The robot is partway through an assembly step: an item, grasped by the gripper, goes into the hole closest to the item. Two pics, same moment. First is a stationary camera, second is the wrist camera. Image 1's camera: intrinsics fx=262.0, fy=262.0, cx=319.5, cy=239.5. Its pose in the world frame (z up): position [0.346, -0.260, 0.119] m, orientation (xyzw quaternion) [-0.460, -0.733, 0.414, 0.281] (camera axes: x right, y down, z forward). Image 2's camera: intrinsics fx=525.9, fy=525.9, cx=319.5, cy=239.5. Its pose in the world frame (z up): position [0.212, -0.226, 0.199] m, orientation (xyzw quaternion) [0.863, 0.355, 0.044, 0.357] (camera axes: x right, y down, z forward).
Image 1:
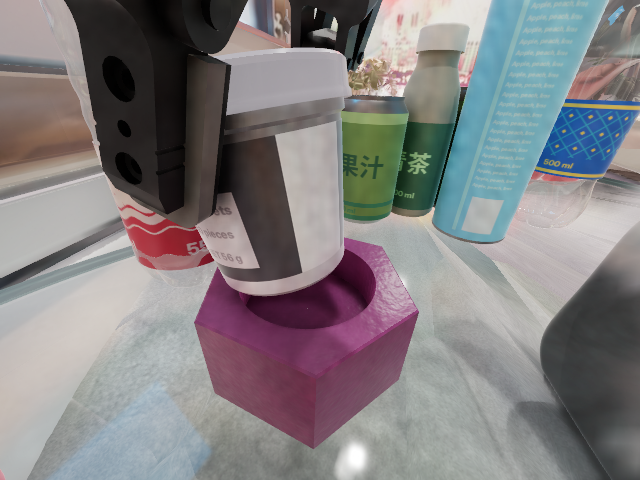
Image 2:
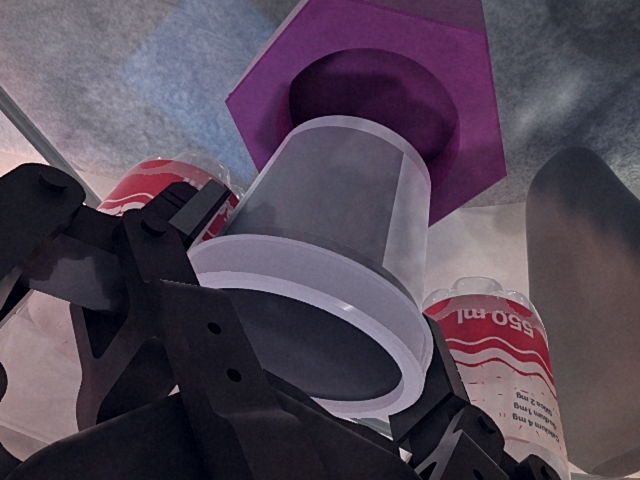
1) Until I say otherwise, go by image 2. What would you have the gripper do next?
Swing the item's rear end 5 degrees right and 11 degrees to the near side, pivoting on its leading end. Shift the item 9.7 mm to the near side. Then guide it straight in.
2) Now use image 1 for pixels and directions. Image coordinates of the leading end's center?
(285, 259)
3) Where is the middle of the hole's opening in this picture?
(307, 275)
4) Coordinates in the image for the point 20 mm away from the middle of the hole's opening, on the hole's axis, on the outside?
(308, 237)
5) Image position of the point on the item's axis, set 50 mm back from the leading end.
(254, 139)
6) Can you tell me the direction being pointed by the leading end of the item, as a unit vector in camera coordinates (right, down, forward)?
[0.16, 0.88, 0.44]
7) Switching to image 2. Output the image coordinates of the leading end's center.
(353, 176)
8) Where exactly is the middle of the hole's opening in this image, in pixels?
(365, 139)
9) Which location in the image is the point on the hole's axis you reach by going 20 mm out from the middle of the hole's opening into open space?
(357, 172)
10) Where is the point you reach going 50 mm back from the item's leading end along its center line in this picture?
(309, 298)
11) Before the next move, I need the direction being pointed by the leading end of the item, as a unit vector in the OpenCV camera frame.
[0.28, -0.75, 0.60]
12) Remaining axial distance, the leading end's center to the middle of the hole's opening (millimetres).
8.6 mm
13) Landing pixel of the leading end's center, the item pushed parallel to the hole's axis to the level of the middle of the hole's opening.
(356, 162)
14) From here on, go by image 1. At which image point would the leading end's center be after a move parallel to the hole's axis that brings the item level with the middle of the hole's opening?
(286, 275)
